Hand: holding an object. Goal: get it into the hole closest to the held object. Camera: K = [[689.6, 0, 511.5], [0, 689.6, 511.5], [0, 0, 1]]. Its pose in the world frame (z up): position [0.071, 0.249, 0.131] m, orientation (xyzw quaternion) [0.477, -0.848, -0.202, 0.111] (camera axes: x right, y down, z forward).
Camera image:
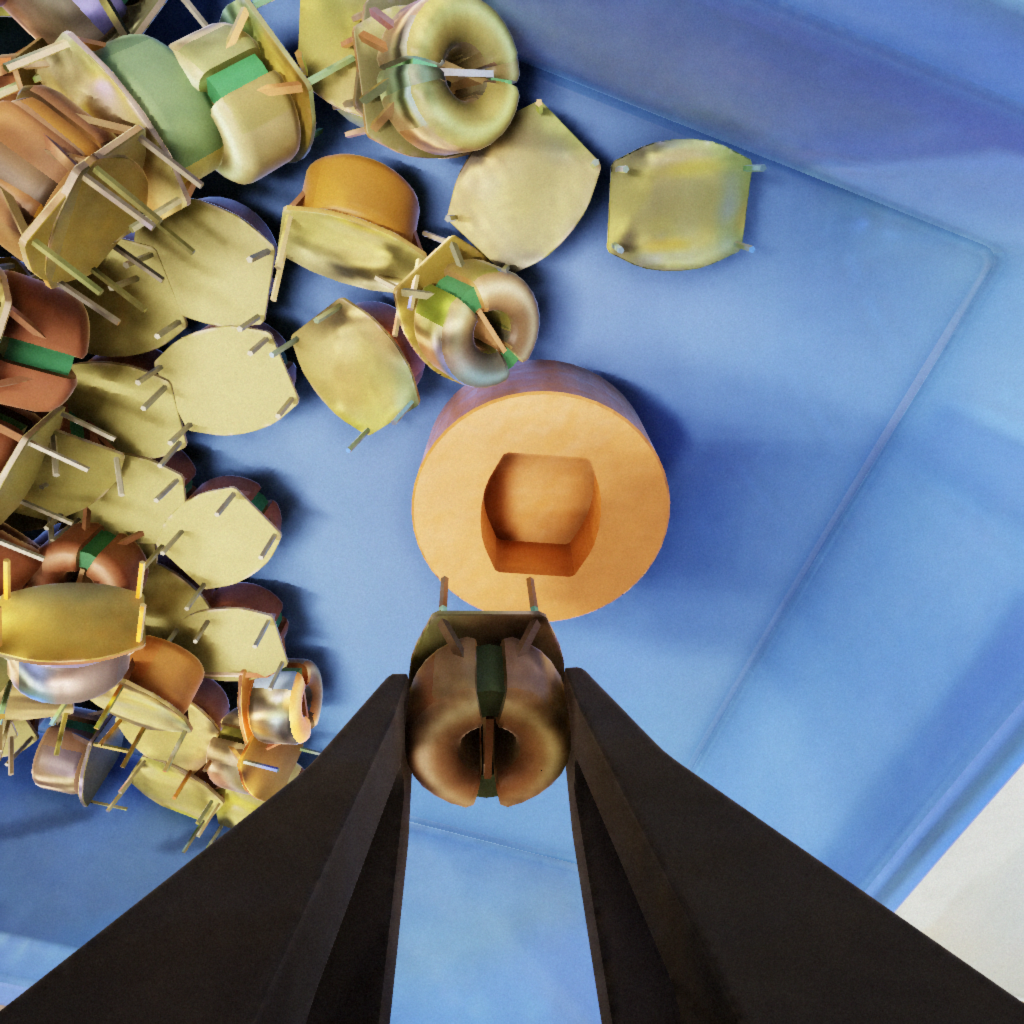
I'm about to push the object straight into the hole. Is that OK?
Not yet. Tilt the object's rear end 3° to the left, pivoting on its leading end. Shift the object 12.2 mm to the right and 1.7 mm nearer to the camera. Then guide it straight in.
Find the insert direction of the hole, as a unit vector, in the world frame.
[0.00, 0.00, -1.00]
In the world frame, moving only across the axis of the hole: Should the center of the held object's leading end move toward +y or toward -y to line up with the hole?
-y
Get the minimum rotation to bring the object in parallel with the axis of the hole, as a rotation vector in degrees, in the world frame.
[-3, 1, 0]
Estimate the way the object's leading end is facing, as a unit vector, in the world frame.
[0.03, 0.05, -1.00]
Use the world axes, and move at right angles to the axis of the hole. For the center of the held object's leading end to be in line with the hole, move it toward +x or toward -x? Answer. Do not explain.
-x
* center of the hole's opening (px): [540, 517]
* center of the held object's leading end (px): [485, 641]
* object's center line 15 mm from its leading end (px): [487, 694]
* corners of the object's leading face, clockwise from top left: [441, 575], [533, 576], [525, 700], [441, 700]
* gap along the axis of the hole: 49.0 mm
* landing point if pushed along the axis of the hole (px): [492, 523]
